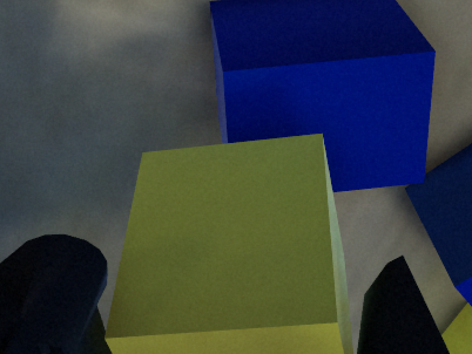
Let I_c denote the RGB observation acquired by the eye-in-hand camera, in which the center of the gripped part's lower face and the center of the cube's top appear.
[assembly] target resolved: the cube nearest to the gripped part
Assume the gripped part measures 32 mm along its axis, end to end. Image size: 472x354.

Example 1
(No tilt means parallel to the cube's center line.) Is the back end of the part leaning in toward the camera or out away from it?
away

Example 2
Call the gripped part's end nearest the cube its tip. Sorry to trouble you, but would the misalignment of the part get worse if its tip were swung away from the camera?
No

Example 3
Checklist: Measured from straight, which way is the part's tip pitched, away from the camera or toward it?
The tip is pitched 7° toward the camera.

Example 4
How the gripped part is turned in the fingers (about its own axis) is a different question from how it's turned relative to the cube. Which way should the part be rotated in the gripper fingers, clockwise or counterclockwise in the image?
Clockwise

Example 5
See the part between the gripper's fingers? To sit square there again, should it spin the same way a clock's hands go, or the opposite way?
It should spin the same way as a clock's hands, by 6°.

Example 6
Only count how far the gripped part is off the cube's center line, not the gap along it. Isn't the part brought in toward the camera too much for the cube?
No

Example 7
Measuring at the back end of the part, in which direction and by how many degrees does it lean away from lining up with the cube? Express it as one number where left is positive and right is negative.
+11°

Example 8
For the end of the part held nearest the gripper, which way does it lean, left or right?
left

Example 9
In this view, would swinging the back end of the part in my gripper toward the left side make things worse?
Yes

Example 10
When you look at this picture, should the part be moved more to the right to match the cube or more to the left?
right

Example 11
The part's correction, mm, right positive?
16.5 mm

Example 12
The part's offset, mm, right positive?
-16.5 mm

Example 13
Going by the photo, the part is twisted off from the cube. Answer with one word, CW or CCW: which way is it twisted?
CCW

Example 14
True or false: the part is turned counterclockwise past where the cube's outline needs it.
True
